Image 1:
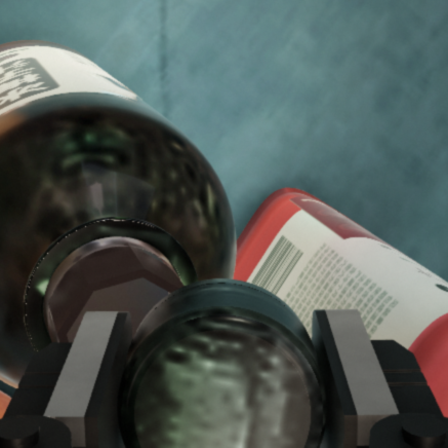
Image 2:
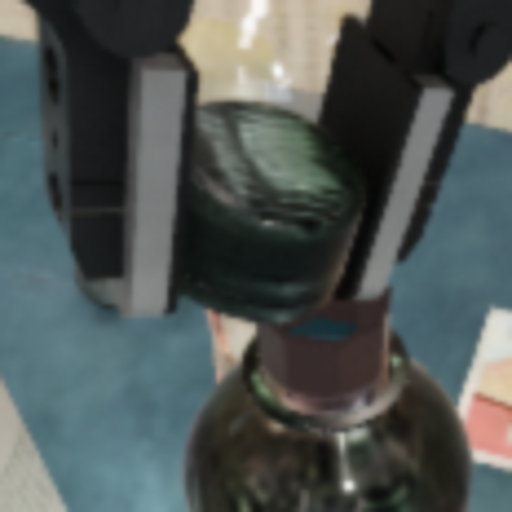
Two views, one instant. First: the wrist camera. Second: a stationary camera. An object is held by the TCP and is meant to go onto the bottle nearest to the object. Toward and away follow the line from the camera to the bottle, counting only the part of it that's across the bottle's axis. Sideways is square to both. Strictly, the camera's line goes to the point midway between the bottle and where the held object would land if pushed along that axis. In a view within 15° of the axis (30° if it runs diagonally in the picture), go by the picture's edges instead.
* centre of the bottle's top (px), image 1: (131, 340)
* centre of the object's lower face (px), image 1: (221, 370)
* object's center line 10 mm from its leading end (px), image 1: (222, 392)
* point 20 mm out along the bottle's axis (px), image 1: (157, 392)
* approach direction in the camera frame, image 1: [-0.25, -0.19, 0.95]
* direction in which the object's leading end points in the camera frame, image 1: [0.02, -0.11, 0.99]
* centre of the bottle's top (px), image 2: (323, 297)
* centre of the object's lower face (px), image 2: (247, 257)
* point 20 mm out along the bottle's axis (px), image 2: (320, 198)
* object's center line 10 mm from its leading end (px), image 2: (259, 205)
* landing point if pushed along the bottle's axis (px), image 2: (254, 310)
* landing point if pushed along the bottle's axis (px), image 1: (203, 342)
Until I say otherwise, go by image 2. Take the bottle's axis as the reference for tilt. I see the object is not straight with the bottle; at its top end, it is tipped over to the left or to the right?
It is tipped to the right.
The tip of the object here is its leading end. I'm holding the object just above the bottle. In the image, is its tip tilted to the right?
No
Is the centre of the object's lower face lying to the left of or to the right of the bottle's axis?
left
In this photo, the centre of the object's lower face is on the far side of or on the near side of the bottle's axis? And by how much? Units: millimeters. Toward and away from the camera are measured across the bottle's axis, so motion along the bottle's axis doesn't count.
near side, 2.2 mm
